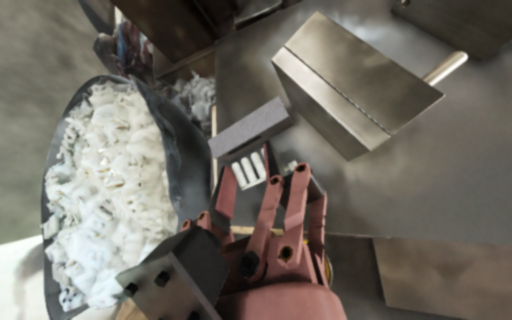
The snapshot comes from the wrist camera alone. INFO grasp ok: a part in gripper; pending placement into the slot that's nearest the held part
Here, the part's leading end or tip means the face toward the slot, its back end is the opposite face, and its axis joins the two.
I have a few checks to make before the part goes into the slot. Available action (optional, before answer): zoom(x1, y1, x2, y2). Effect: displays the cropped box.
zoom(190, 110, 290, 210)
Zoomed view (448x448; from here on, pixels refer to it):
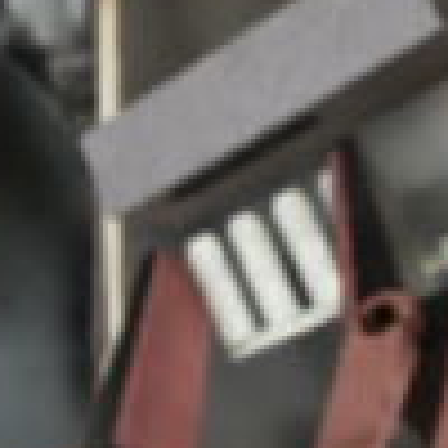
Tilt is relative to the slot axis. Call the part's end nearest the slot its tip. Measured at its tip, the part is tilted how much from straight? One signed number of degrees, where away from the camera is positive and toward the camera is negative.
-3.9°
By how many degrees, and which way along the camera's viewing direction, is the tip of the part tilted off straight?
3.9° toward the camera
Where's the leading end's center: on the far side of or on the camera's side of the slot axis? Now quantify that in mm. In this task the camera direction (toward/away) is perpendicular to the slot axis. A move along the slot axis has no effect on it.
Hard to tell from this view: probably between 29 mm to the camera's side and 12 mm to the camera's side. I'd look again from closer, or from another side.
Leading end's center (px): (263, 206)
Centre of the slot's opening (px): (242, 159)
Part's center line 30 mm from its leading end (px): (311, 318)
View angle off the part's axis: 79.1°
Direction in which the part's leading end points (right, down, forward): [-0.40, -0.91, 0.15]
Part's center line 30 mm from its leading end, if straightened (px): (310, 318)
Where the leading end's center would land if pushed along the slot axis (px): (233, 135)
